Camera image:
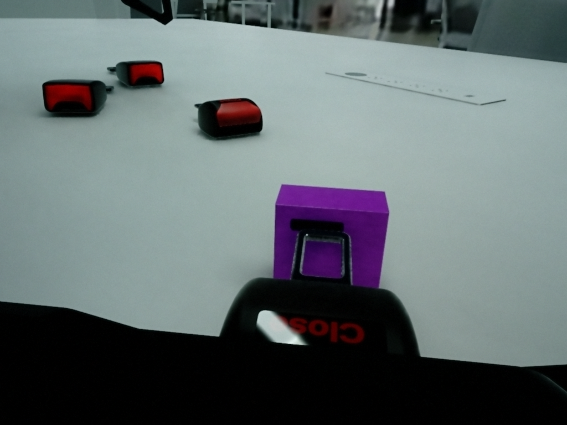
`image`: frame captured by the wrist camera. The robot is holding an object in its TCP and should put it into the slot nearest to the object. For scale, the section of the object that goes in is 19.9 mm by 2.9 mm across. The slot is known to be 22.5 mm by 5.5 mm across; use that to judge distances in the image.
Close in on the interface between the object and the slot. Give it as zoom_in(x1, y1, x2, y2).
zoom_in(230, 160, 430, 360)
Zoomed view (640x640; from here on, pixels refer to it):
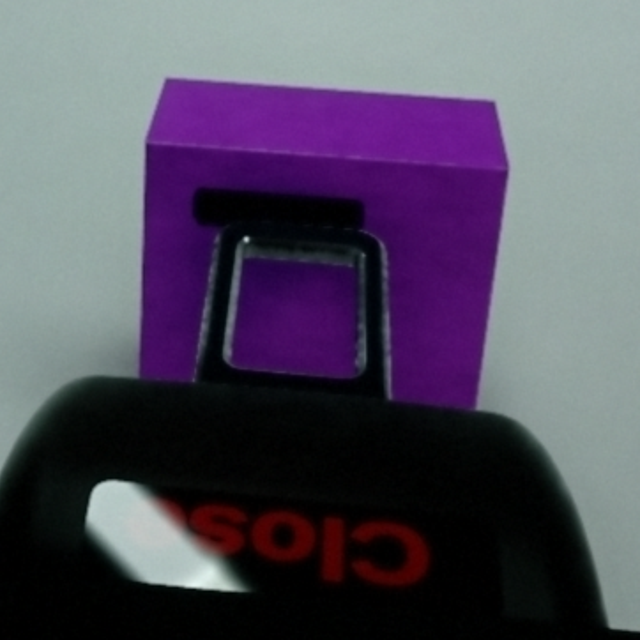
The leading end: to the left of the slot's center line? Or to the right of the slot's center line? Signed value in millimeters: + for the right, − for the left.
+3.1
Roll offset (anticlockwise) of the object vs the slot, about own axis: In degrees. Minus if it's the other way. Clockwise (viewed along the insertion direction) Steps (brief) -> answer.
Across its leading end, its midline runs from [226, 225] to [377, 238]
Matched to the slot, that would run from [226, 226] to [377, 237]
So it's rolled about 1° clockwise
Answer: -1
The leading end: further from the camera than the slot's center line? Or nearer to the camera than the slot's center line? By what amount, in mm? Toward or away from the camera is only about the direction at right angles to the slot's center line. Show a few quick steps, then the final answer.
Leading end at [301, 231], slot at [277, 212]
Gap along the axis ≈ 18.2 mm
Pushed straight in, it lands at [306, 167]
Its miss has a component of 47.4 px nearer to the camera
Scale that way ≈ 6.92 px/mm
Offset = 47.4 / 6.92 = 6.8 mm
Answer: 6.8 mm nearer
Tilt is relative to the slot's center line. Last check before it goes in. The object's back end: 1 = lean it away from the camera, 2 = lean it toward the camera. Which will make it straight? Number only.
2
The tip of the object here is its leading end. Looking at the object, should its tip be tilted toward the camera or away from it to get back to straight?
away
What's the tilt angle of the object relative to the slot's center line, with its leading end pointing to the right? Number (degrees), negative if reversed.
-1
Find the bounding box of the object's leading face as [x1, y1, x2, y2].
[226, 216, 377, 247]
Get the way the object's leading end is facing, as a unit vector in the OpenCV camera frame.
[0.11, -0.51, 0.85]
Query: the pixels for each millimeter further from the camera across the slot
6.8
